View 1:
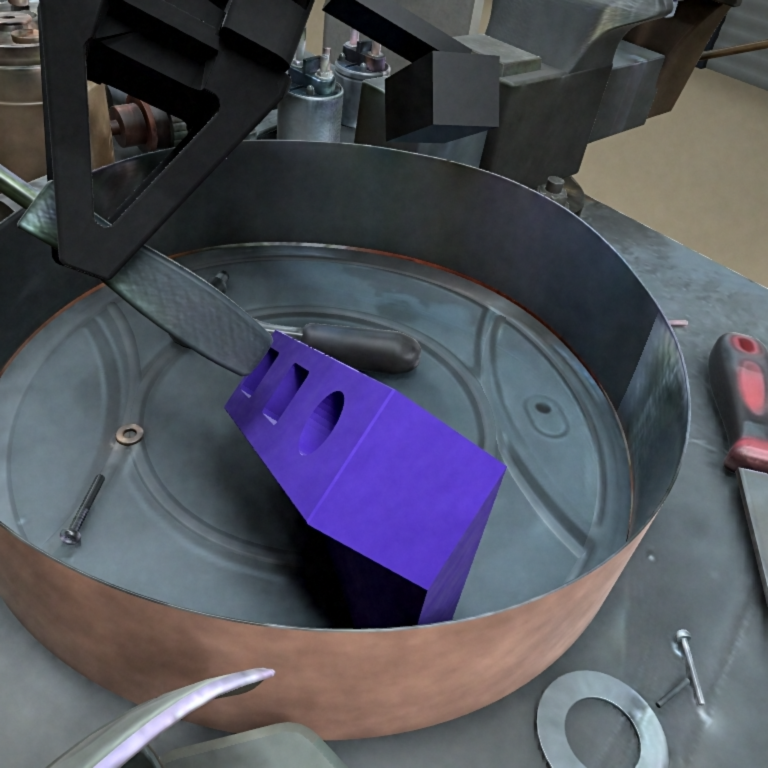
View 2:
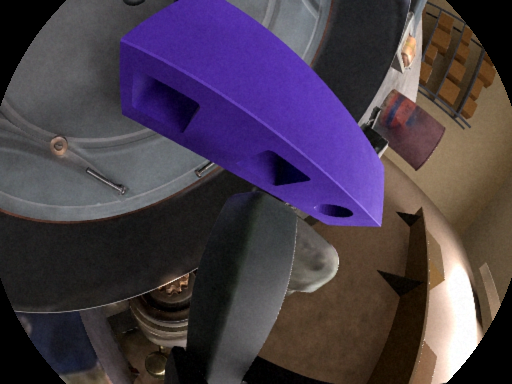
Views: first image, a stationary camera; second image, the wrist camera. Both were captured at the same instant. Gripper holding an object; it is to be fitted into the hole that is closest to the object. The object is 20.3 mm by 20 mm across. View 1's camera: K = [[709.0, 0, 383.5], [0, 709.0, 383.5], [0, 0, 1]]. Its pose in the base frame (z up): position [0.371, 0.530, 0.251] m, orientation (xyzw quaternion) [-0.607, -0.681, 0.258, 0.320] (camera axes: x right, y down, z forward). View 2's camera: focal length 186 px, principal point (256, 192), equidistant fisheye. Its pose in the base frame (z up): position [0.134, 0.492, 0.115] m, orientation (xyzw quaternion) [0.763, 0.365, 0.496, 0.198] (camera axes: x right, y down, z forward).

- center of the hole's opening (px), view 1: (284, 392)
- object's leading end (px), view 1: (260, 356)
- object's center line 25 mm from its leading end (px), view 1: (197, 314)
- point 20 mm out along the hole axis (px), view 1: (235, 361)
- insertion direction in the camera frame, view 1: [0.76, 0.52, 0.40]
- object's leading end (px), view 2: (264, 199)
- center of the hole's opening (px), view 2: (272, 171)
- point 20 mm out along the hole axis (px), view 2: (257, 223)
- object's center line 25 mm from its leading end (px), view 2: (241, 278)
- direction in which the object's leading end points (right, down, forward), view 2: [0.27, -0.91, 0.31]
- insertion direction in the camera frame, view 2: [0.29, -0.91, 0.29]
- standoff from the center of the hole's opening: 13.1 mm
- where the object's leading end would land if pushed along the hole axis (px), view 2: (274, 162)
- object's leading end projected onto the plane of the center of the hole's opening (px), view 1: (291, 376)

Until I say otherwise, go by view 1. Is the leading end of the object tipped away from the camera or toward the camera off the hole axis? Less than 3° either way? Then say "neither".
neither

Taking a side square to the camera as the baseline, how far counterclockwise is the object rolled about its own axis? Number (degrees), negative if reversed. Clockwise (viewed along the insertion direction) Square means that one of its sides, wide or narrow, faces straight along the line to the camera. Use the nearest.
-3

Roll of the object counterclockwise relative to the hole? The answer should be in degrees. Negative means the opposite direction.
-3

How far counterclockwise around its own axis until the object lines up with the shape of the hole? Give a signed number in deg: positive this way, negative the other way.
3

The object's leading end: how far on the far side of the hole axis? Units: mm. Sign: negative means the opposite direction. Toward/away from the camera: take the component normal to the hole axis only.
3.9

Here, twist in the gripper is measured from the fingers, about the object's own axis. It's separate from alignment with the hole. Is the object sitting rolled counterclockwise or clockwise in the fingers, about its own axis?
clockwise

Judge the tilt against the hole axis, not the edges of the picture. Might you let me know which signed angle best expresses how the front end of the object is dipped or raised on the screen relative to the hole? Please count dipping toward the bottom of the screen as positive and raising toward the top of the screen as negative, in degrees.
+2°

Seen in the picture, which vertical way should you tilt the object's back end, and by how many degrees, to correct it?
Down, 2°

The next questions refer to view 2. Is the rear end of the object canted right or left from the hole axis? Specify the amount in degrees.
1° right
